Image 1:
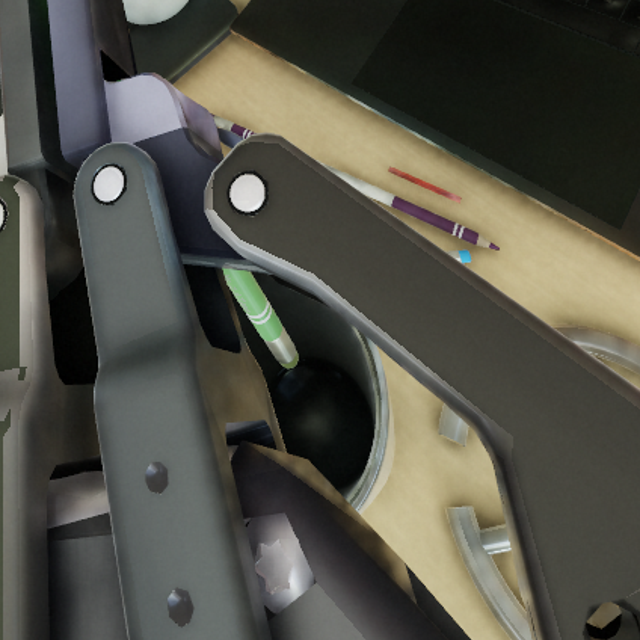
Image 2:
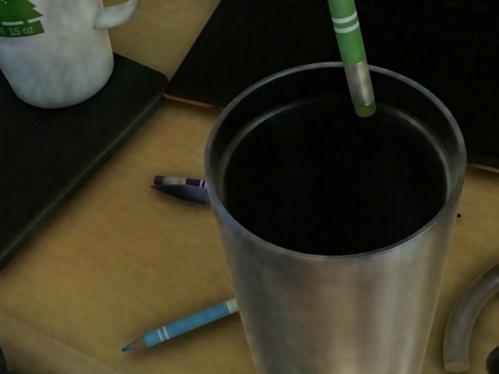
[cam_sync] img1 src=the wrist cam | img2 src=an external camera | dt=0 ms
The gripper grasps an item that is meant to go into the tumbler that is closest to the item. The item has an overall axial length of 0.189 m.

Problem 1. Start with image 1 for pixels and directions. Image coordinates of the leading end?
(289, 358)
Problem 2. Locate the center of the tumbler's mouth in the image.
(251, 380)
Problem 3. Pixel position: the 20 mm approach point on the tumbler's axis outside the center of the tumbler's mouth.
(238, 372)
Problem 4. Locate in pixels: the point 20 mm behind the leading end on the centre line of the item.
(269, 327)
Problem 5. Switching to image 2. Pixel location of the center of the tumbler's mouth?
(332, 150)
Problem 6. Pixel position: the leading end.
(366, 113)
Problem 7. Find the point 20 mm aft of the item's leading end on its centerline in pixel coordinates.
(353, 56)
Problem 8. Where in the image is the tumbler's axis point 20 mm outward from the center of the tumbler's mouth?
(331, 104)
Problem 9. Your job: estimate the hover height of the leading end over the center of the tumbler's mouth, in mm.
6.3 mm
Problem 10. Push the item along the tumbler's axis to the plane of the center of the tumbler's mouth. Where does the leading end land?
(366, 127)
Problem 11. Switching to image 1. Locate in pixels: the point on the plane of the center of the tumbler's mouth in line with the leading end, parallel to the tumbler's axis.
(292, 361)
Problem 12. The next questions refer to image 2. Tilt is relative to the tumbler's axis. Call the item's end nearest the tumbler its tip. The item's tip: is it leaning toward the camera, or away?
toward
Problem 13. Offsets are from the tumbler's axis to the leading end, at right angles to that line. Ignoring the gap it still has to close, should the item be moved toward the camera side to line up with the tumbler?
Yes
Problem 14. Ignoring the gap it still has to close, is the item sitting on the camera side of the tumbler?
No
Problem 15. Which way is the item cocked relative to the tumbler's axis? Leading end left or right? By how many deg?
right, 11.4°
